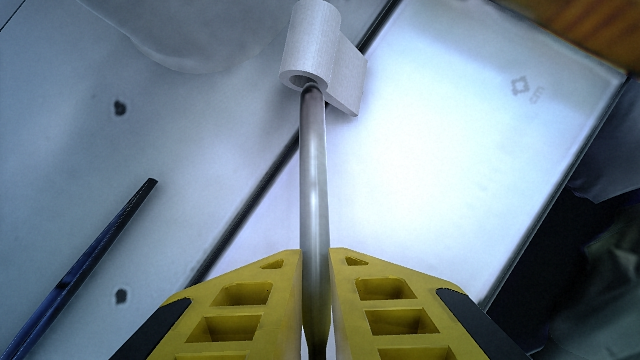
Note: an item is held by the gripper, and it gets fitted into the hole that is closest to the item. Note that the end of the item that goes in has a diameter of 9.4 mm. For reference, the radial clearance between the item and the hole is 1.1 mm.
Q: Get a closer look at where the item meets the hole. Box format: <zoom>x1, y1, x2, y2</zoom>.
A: <zoom>260, 50, 380, 170</zoom>
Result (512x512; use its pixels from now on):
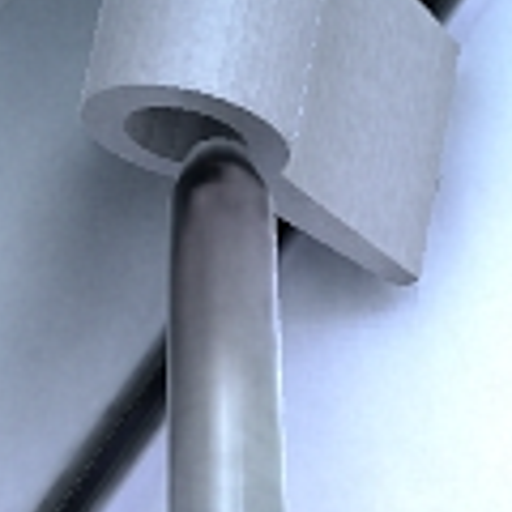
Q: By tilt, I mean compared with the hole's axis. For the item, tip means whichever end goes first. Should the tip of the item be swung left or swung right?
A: It should be swung right.
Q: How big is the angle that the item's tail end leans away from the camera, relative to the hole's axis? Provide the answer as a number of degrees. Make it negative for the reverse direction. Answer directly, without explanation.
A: -19
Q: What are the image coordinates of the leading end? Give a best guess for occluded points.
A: (219, 160)
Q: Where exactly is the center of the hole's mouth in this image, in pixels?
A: (185, 137)
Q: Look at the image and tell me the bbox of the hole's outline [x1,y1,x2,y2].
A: [123, 106, 248, 166]
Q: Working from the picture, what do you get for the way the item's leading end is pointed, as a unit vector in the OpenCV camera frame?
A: [-0.03, -0.91, 0.42]
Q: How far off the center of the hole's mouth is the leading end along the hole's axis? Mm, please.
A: 1.5 mm
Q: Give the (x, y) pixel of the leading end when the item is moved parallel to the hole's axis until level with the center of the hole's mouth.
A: (222, 145)
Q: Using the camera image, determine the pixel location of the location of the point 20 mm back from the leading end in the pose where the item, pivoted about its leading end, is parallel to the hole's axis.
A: (178, 370)
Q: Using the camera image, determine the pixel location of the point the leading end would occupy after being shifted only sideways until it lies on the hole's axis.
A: (182, 153)
